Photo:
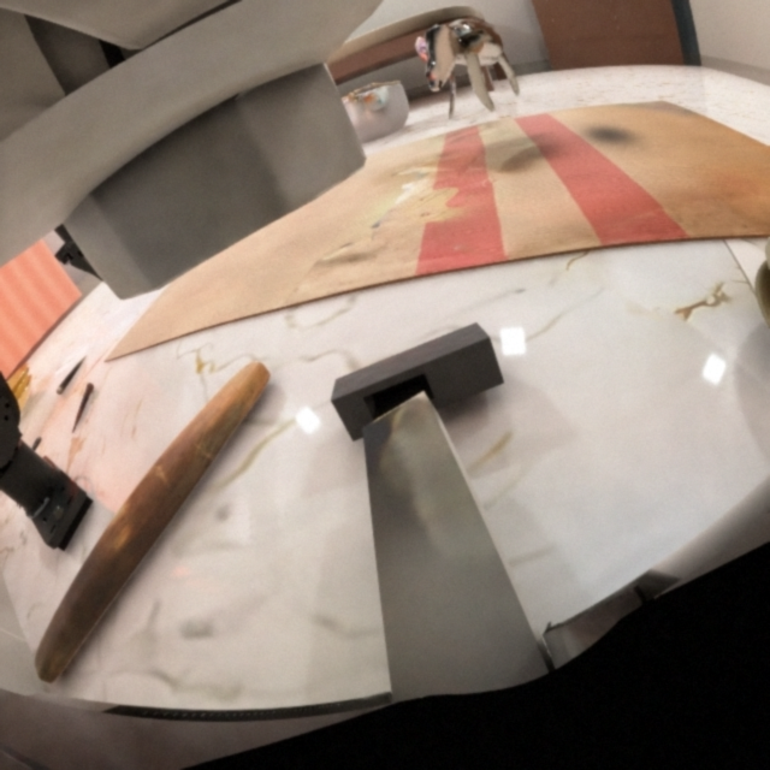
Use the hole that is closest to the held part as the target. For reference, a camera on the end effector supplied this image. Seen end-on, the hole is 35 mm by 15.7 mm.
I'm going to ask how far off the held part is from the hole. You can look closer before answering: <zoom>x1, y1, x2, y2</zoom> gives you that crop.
<zoom>240, 280, 570, 610</zoom>
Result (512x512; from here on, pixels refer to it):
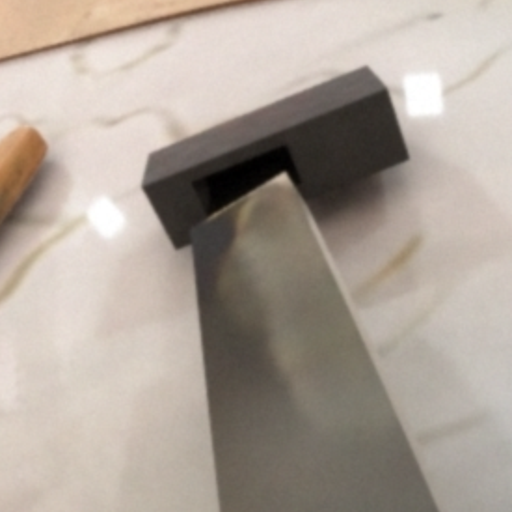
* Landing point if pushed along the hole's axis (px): [245, 183]
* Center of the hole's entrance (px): [246, 182]
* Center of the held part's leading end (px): [249, 217]
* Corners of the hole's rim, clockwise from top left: [190, 182], [286, 144], [302, 183], [209, 219]
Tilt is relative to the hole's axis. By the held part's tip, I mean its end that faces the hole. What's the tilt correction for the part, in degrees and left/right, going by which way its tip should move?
4.7° right
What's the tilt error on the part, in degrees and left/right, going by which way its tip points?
4.7° left
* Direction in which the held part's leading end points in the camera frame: [-0.10, -0.38, 0.92]
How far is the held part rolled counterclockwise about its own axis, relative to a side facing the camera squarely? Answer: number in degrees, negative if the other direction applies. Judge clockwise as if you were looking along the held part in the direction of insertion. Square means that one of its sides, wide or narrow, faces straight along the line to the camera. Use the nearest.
16.9
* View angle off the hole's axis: 26.0°
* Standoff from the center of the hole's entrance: 23.9 mm
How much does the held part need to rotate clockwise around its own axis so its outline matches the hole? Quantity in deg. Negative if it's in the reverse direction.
8.7
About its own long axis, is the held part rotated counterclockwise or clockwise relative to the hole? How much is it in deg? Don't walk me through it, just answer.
Counterclockwise, 8.7°
